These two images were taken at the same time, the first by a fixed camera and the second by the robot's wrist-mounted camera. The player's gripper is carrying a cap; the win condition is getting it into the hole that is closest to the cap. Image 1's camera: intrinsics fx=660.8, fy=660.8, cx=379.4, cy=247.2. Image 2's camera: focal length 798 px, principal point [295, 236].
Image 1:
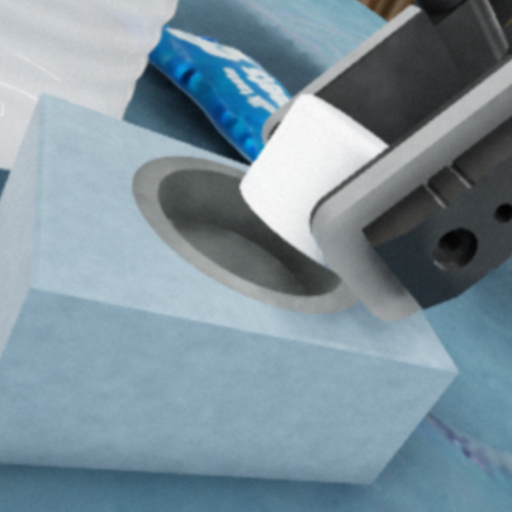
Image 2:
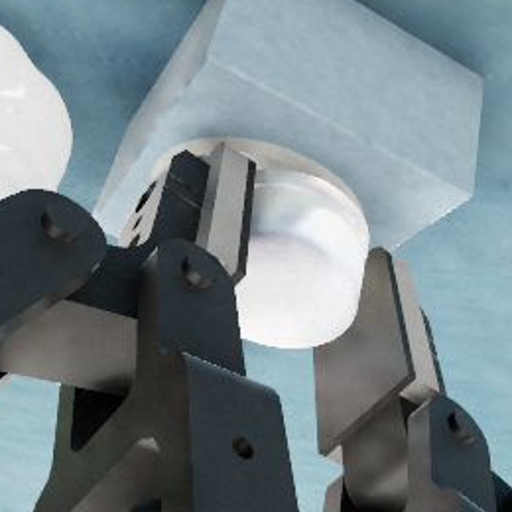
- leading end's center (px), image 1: [311, 234]
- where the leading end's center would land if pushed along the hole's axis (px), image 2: [296, 205]
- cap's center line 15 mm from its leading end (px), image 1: [365, 165]
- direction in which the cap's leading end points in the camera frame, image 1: [-0.61, 0.77, 0.19]
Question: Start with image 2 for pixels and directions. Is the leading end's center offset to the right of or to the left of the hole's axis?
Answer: right
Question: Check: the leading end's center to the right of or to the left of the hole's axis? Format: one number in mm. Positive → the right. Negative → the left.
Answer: 7.3
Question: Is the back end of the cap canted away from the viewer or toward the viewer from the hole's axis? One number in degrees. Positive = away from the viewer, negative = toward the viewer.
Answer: -11
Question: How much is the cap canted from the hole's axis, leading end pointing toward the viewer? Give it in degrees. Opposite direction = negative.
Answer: -11
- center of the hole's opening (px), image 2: [257, 208]
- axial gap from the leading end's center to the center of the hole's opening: 4.7 mm
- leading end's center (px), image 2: [291, 224]
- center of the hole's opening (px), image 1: [256, 228]
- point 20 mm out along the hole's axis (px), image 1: [311, 130]
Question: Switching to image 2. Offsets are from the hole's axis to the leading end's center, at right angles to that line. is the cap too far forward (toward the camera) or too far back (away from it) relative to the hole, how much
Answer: too far forward, 4.7 mm
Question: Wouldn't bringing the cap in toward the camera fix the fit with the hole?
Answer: No
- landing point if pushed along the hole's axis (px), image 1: [298, 255]
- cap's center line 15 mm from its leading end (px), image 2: [276, 283]
